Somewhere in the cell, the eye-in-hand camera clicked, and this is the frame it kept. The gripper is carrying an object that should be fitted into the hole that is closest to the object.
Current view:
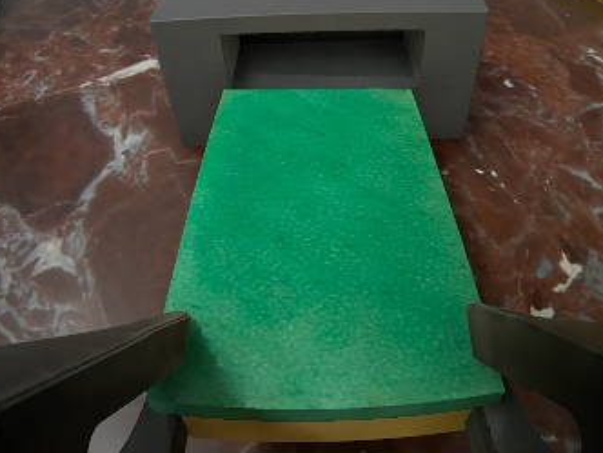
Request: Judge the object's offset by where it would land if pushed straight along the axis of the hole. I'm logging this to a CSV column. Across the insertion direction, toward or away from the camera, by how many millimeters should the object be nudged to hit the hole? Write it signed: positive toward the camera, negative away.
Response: 17.3
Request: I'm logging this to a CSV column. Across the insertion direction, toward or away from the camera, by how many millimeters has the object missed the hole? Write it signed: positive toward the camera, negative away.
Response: -17.3
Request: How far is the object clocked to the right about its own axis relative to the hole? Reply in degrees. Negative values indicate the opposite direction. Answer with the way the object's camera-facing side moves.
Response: 1
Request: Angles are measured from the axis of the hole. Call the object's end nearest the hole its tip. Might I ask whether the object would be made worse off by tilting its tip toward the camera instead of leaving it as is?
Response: No
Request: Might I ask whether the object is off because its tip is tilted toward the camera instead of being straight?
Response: No
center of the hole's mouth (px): (323, 61)
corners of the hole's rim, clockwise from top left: (219, 34), (426, 28), (418, 87), (229, 93)
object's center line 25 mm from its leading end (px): (318, 154)
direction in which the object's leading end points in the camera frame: [-0.03, -0.52, 0.85]
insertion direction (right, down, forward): [-0.03, -0.64, 0.77]
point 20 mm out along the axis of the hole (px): (325, 96)
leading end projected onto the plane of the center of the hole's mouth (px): (317, 98)
